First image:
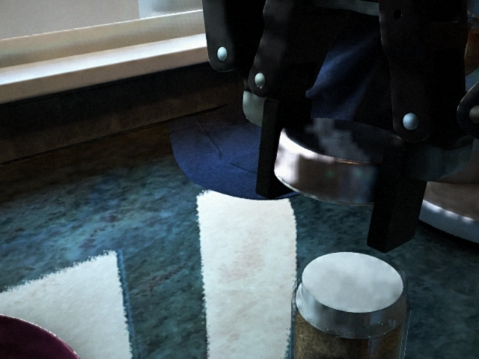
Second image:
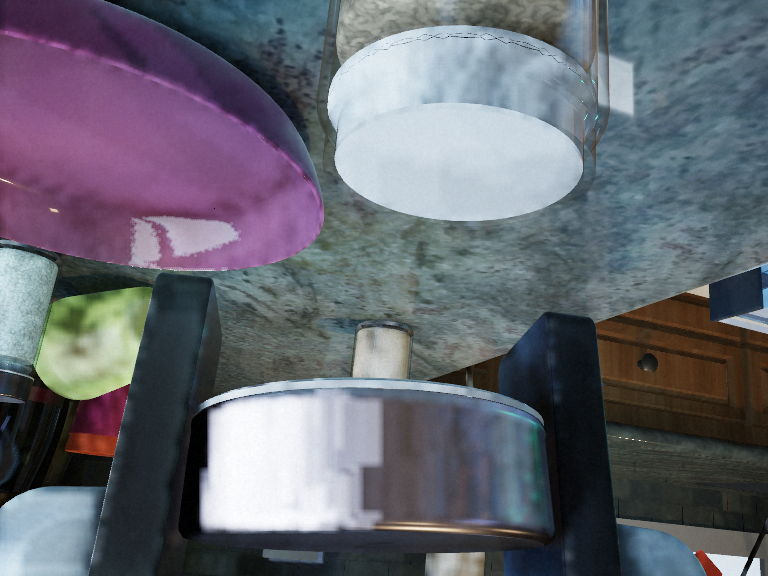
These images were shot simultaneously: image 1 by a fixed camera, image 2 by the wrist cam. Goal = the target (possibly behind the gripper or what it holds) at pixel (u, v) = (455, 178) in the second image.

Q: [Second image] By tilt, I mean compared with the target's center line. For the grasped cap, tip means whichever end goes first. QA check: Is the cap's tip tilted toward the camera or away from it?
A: The tip is tilted 6° away from the camera.
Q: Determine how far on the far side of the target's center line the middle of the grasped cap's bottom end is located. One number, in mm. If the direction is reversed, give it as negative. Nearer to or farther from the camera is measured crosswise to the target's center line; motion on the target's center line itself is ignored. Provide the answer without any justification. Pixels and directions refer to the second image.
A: -3
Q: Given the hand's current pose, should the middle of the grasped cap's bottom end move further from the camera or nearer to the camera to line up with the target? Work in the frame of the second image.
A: further
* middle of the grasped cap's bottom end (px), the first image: (337, 177)
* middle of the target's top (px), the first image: (351, 277)
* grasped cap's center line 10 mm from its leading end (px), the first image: (342, 150)
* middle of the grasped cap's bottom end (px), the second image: (368, 425)
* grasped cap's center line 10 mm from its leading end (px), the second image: (366, 505)
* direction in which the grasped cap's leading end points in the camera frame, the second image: [0.01, -0.92, 0.40]
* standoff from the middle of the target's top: 38 mm
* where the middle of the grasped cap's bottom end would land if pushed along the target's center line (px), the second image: (395, 165)
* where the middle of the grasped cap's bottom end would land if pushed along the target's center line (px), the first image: (332, 266)
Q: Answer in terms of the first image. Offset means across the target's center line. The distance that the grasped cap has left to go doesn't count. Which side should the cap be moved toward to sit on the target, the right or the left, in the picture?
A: right
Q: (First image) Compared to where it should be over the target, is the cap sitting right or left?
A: left
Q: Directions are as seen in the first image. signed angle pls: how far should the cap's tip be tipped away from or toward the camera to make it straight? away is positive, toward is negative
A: +4°
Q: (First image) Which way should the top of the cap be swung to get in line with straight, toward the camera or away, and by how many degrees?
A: Toward the camera, 4°
